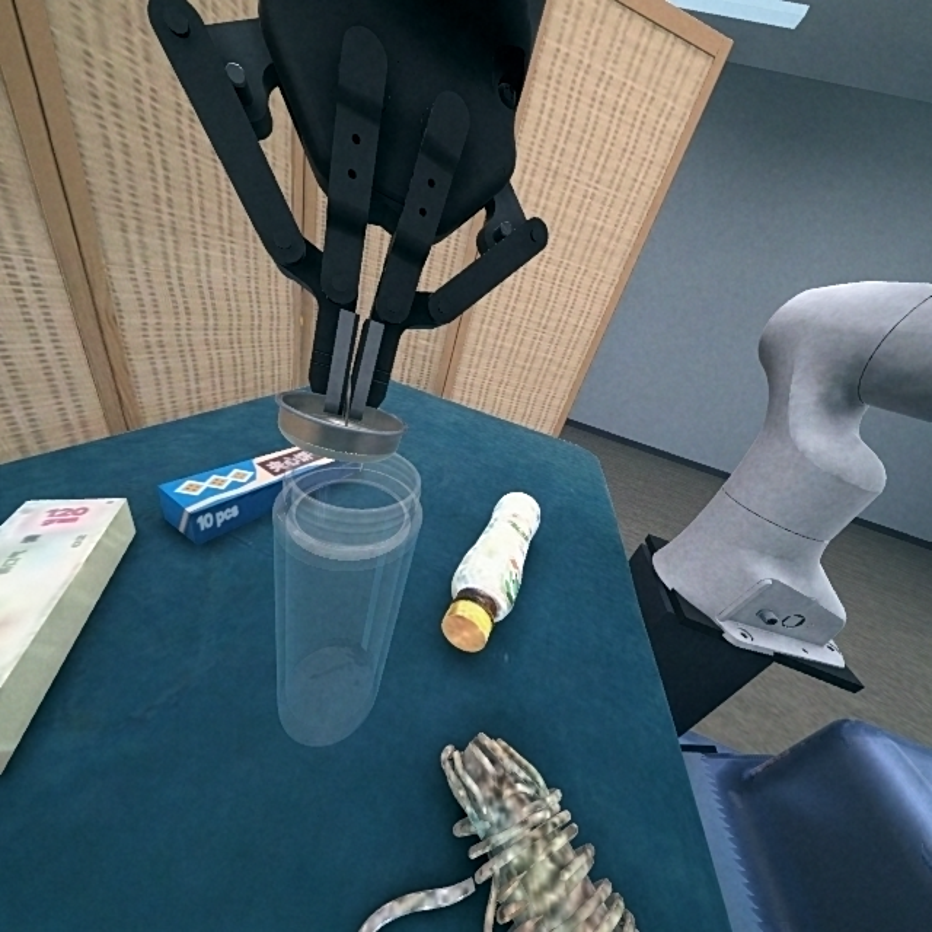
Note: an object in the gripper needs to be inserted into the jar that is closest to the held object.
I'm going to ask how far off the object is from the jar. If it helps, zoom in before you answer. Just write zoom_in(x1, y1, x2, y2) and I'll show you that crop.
zoom_in(170, 290, 450, 570)
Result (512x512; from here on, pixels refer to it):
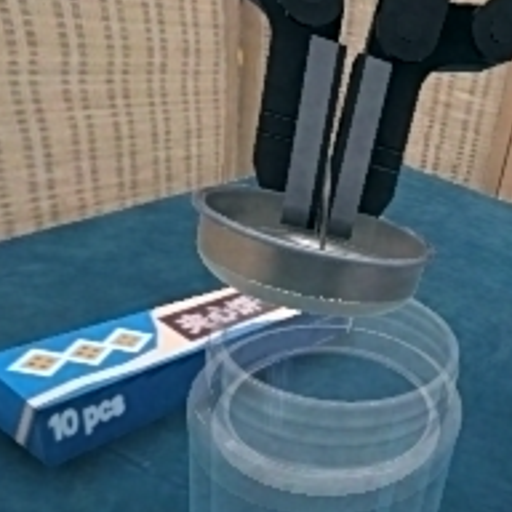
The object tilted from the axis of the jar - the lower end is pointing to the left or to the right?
Left
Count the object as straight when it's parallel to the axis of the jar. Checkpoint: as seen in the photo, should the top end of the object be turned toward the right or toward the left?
left
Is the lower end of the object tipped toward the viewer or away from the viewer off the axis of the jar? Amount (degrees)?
Toward, 10 degrees
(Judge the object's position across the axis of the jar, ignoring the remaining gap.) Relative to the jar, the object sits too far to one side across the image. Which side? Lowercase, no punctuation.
left
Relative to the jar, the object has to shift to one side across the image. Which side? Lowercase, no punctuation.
right
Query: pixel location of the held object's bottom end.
(310, 283)
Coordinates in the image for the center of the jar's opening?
(344, 332)
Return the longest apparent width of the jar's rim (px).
228 px
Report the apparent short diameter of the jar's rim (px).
116 px
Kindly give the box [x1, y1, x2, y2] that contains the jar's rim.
[222, 281, 450, 399]
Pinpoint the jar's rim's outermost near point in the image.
(340, 399)
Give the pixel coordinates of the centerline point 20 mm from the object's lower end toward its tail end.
(328, 200)
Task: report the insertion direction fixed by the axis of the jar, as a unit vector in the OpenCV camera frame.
[-0.26, 0.85, 0.46]
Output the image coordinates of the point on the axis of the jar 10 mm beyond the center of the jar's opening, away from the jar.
(348, 297)
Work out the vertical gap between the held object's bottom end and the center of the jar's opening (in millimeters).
12.6 mm
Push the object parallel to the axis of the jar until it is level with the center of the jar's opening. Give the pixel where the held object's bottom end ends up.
(306, 329)
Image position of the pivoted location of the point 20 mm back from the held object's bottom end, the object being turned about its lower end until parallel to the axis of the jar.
(317, 202)
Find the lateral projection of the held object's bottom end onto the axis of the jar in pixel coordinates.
(349, 287)
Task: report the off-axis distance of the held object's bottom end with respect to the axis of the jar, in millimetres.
8.7 mm
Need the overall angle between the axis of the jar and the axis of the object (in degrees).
11 degrees
